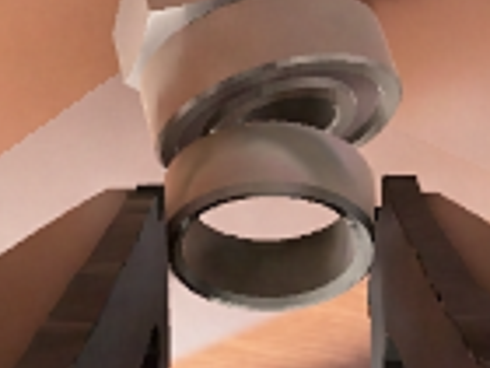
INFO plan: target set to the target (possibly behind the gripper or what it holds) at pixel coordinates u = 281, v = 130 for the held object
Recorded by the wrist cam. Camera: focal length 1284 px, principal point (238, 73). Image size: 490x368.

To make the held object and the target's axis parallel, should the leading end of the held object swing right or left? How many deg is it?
11 degrees left
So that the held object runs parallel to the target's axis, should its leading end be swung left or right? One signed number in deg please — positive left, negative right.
11
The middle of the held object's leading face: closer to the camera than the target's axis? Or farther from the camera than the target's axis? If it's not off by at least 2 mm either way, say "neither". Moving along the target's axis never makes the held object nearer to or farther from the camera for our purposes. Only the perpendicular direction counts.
neither
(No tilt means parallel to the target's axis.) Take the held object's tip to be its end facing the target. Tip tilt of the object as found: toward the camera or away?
As found, the tip is tilted 15° away from the camera.
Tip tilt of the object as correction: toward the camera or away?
As correction, the tip should be tilted 15° toward the camera.
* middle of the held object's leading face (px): (268, 185)
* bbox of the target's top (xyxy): [157, 60, 404, 191]
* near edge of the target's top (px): (265, 69)
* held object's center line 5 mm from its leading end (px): (269, 234)
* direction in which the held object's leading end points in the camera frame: [0.00, -0.73, 0.68]
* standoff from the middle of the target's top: 4.2 mm
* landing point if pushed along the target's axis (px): (256, 142)
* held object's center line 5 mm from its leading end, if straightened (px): (283, 240)
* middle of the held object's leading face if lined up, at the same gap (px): (294, 174)
